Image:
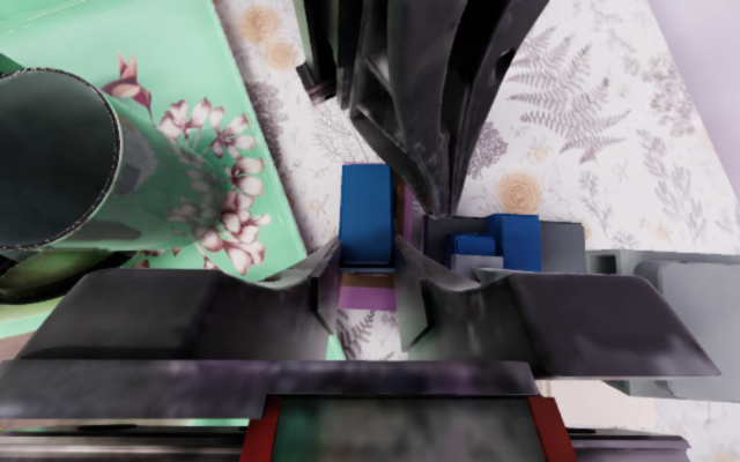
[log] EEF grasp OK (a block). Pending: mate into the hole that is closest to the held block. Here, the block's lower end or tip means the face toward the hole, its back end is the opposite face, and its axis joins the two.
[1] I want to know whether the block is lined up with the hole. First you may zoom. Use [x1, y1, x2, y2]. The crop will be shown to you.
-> [250, 140, 460, 350]
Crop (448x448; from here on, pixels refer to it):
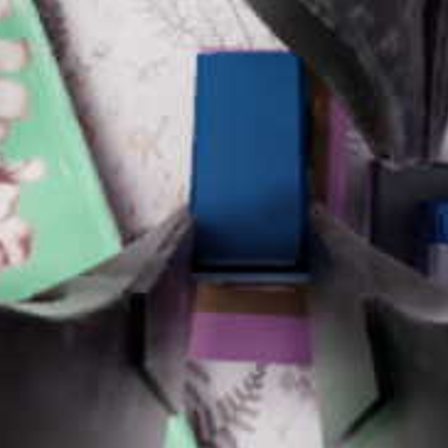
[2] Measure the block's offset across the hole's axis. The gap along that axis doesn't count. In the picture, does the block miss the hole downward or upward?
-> It misses upward in the picture.
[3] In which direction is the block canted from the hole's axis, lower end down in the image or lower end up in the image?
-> Down
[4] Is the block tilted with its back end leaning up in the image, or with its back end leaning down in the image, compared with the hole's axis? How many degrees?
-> Up, 10°
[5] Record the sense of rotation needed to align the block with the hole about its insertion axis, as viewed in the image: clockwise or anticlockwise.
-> clockwise
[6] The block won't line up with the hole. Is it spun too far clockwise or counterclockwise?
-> It's spun 2° too far counterclockwise.
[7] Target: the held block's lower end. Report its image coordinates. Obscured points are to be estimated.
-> x=251, y=178
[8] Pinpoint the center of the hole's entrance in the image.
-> x=263, y=187
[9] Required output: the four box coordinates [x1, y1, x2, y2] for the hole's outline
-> [206, 87, 318, 291]
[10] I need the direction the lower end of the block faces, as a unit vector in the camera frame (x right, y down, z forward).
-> [0.02, 0.29, 0.96]
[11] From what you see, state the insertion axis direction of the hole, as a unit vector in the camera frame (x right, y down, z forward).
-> [0.01, 0.12, 0.99]
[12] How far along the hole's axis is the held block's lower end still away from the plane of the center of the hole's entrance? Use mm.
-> Hard to tell when looking along the axis: roughly 7 to 24 mm. A side view would settle it.
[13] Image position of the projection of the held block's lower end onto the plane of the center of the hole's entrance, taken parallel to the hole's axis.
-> x=252, y=182
